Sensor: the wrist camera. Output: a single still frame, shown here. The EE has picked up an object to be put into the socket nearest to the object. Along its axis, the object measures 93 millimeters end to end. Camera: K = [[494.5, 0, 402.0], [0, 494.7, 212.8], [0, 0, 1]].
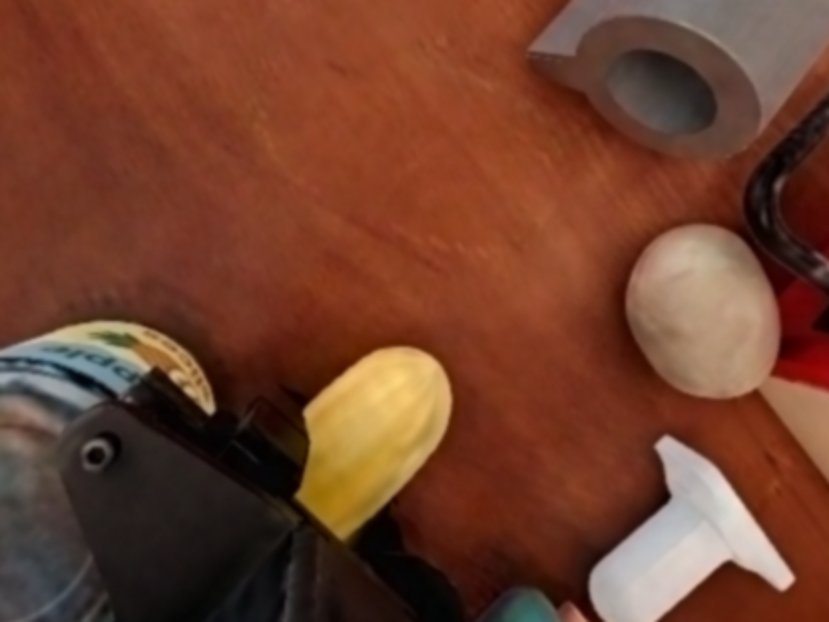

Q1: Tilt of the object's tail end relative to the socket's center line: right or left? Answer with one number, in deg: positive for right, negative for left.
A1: -7
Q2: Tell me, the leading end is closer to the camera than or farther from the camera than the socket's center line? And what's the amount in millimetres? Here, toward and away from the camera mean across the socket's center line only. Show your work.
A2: Leading end at (436, 365), socket at (657, 94)
Gap along the axis ≈ 96.9 mm
Pushed straight in, it lands at (662, 89)
Its miss has a component of 6.9 px closer to the camera
Scale that way ≈ 2.36 px/mm
Offset = 6.9 / 2.36 = 2.9 mm
Answer: closer, 2.9 mm
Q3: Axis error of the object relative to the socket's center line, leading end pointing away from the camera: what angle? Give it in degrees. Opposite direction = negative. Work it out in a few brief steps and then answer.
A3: If it were straight, the object would be seen about 91° from end-on
It's seen about 112° from end-on
Its tail end leans 112 - 91 = 21° farther from the camera, so its leading end points closer to the camera
Answer: -21
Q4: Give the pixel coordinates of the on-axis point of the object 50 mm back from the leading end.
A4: (308, 485)
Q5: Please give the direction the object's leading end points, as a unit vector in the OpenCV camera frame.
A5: [0.67, -0.71, -0.22]
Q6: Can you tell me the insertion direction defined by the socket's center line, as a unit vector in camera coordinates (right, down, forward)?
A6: [0.66, -0.74, 0.16]
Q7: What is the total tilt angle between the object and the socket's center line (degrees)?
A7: 22 deg
